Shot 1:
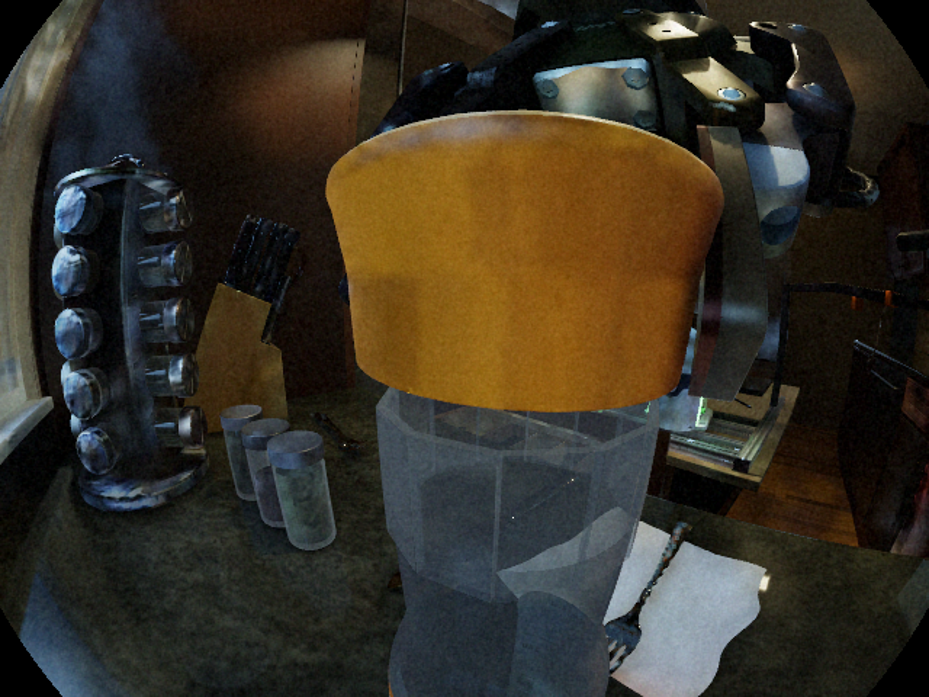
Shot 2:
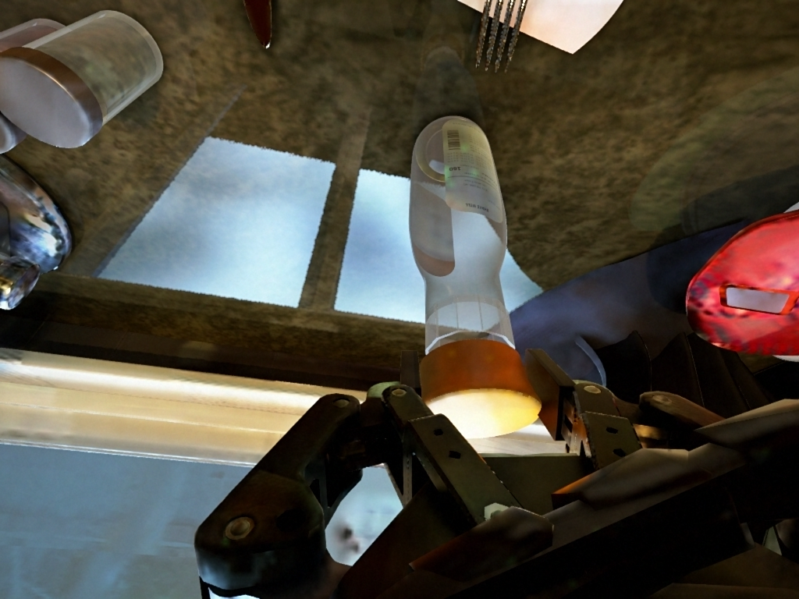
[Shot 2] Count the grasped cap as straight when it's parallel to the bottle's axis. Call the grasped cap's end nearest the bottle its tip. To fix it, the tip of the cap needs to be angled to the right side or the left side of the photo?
It needs to be angled to the right side.
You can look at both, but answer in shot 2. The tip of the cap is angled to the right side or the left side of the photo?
It is angled to the left side.
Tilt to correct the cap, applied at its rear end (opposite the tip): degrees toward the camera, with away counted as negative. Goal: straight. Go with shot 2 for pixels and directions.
2°
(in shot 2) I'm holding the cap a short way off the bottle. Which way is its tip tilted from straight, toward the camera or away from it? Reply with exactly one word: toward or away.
toward
